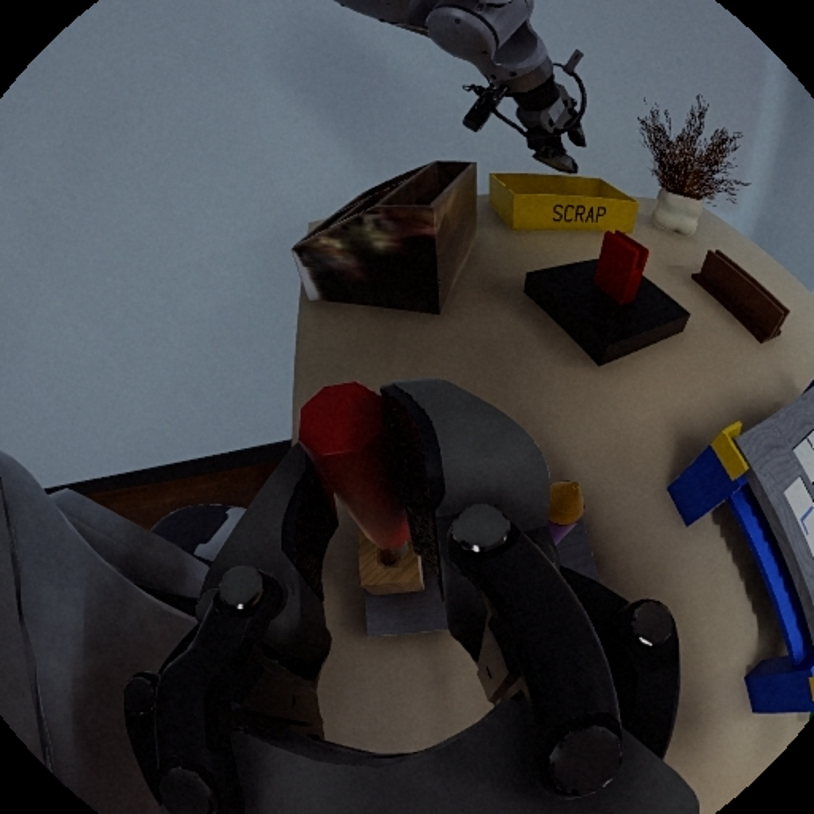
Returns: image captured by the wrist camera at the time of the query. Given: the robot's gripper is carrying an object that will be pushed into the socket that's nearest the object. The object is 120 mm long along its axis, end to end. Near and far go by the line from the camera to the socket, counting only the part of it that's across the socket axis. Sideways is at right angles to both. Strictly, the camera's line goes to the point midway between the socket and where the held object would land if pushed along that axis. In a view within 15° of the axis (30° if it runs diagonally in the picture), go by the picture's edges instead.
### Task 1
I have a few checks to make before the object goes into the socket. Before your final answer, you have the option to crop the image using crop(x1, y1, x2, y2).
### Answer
crop(310, 460, 470, 620)
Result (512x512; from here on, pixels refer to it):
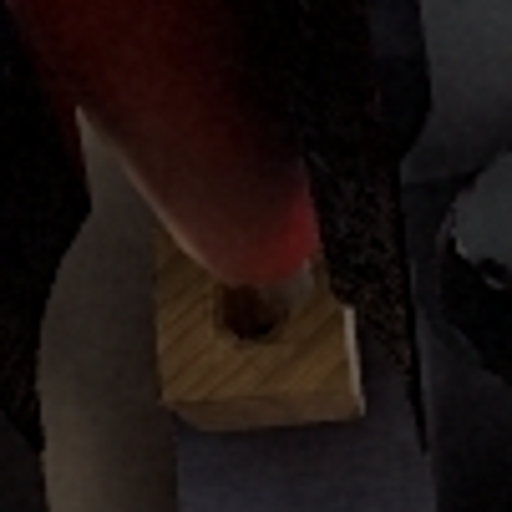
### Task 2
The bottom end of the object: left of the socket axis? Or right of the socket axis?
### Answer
right
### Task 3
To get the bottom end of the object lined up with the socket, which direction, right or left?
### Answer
left
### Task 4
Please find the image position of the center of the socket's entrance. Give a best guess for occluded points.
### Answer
(248, 305)
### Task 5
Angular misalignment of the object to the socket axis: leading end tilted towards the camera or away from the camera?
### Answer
away
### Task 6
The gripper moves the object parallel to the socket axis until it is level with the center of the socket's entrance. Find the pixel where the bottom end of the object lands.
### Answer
(287, 286)
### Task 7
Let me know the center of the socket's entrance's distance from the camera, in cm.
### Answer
18.3 cm
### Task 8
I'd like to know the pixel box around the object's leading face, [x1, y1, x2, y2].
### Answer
[259, 258, 313, 309]
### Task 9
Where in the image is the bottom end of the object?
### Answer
(286, 283)
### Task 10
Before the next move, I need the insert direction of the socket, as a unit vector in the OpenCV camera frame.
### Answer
[0.10, 0.61, 0.78]
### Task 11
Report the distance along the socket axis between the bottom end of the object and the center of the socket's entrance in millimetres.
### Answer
Can't tell exactly from this far: probably 0 to 19 mm. A closer look would help.
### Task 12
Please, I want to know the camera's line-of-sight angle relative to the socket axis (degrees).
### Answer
16.5 deg
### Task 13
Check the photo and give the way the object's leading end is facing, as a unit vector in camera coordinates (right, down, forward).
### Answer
[0.08, 0.58, 0.81]
